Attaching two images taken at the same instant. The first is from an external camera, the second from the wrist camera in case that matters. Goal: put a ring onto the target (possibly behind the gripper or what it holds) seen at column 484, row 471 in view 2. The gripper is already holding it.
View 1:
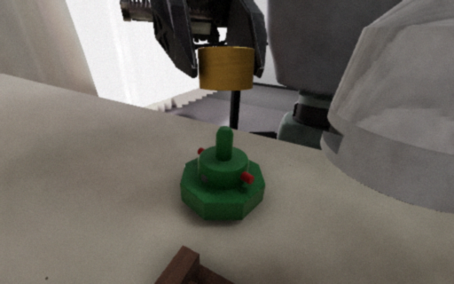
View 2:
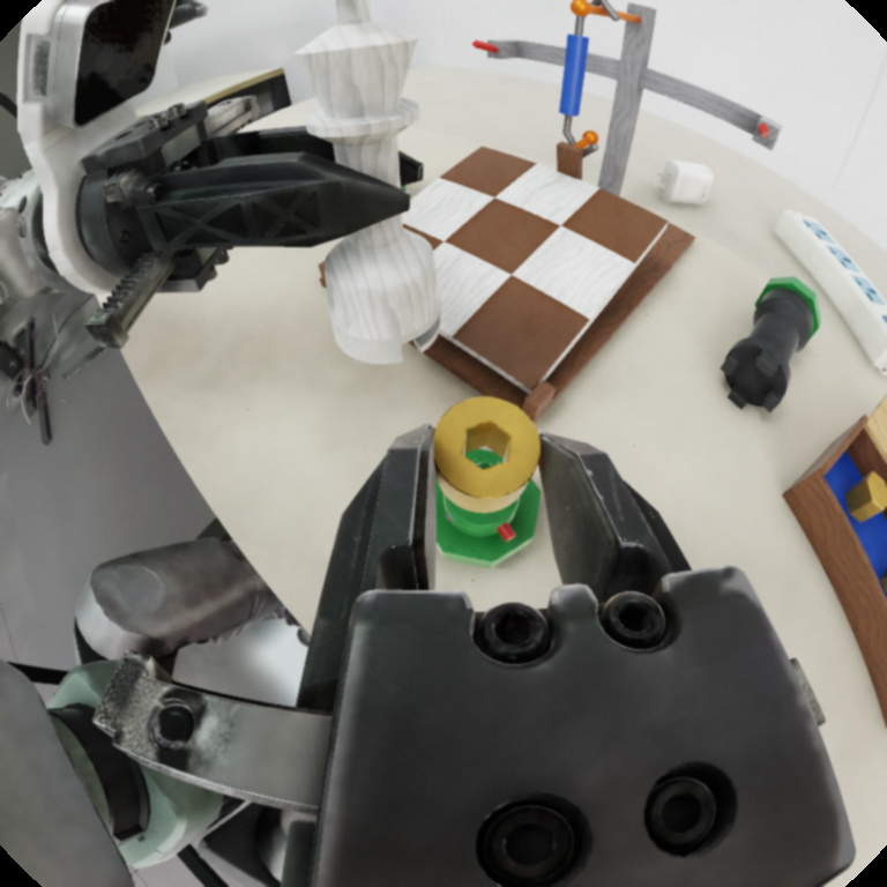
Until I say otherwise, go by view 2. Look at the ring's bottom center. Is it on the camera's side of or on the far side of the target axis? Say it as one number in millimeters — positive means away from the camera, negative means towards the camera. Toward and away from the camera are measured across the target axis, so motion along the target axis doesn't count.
-7
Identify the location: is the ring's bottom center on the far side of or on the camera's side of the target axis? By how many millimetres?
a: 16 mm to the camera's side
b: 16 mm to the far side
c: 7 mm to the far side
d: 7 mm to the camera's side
d
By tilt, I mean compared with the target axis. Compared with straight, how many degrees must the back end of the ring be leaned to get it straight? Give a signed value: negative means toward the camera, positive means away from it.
+7°
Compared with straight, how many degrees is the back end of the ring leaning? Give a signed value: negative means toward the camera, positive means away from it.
-7°
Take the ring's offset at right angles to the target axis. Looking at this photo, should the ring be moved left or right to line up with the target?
It should be moved right.
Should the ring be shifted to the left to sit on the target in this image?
No
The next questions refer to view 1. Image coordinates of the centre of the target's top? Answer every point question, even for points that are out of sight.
[225, 128]
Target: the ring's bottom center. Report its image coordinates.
[225, 87]
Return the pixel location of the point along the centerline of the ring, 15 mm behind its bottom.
[226, 54]
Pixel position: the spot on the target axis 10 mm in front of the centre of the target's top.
[225, 108]
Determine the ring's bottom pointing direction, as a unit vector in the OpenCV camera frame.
[-0.01, 0.93, 0.36]
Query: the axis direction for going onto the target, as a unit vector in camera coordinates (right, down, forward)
[-0.05, 0.88, 0.47]
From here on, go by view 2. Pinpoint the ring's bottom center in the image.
[482, 466]
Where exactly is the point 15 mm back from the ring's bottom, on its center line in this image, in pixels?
[486, 447]
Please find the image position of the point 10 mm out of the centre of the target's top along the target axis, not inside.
[486, 457]
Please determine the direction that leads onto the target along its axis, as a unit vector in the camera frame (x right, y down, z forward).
[0.04, 0.48, 0.88]
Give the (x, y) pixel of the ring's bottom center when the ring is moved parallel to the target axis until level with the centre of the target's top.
[479, 491]
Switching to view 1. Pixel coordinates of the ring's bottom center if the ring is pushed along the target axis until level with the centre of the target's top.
[224, 122]
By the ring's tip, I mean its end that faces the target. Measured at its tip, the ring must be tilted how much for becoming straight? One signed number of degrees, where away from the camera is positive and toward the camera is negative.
+7°
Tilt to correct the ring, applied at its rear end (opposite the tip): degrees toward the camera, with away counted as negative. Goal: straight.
7°
